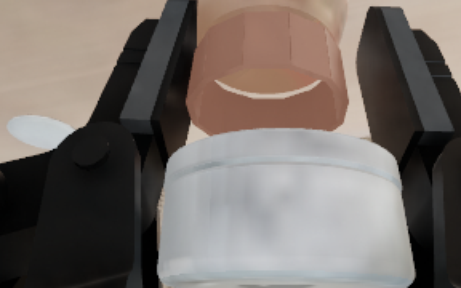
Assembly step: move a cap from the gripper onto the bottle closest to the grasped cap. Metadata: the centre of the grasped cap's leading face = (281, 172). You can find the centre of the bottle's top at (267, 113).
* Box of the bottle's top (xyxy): [185, 64, 348, 150]
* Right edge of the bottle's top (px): (348, 114)
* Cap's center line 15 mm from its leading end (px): (282, 269)
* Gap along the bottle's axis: 15 mm
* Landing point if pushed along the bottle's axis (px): (280, 104)
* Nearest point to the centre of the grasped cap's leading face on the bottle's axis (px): (266, 181)
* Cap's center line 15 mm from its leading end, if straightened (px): (282, 267)
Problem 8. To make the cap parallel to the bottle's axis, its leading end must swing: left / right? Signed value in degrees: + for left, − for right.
-0.3
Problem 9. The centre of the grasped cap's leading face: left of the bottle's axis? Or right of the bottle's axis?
Right
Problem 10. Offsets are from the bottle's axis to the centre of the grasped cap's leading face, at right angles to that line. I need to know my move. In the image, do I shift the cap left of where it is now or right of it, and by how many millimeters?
Left of it, 3 mm
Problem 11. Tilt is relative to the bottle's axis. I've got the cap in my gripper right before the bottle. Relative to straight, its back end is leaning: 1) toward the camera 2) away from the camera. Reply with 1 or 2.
2
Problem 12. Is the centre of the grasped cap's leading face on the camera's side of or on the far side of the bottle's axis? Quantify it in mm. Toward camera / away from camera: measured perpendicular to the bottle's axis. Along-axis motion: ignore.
Camera's side, 4 mm
